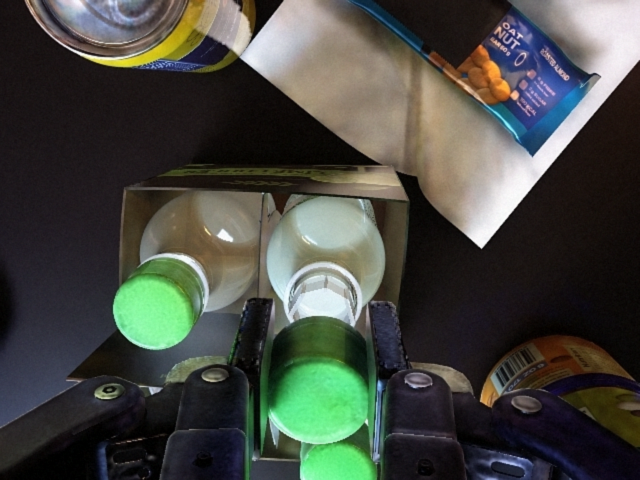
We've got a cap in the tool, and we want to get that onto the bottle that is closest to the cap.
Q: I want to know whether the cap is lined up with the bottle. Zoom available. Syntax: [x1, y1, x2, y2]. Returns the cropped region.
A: [180, 230, 430, 480]
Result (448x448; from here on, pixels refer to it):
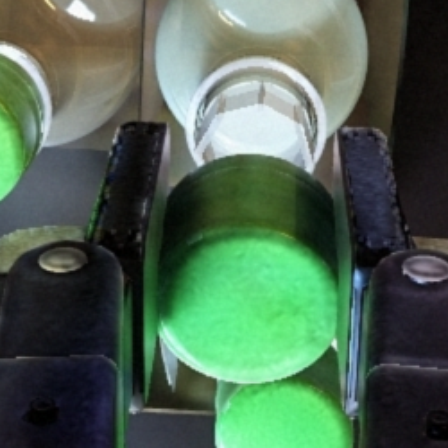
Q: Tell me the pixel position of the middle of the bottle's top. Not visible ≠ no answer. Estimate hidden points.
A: (253, 160)
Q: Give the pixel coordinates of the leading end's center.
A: (250, 233)
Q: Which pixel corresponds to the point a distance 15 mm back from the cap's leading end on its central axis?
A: (247, 296)
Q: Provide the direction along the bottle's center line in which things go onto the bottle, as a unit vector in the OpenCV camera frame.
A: [0.03, -0.23, 0.97]
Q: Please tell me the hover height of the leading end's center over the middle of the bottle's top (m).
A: 0.0368 m
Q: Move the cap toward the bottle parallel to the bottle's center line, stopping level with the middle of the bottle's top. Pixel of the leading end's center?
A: (256, 146)
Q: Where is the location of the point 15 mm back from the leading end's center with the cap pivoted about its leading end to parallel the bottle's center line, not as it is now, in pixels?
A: (246, 281)
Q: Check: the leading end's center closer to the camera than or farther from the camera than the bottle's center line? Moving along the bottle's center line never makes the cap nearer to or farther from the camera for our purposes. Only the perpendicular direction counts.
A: Closer
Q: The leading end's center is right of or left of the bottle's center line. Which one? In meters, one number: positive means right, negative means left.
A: 0.0002
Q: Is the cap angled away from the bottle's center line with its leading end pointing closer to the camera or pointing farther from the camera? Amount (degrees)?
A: Closer, 9°
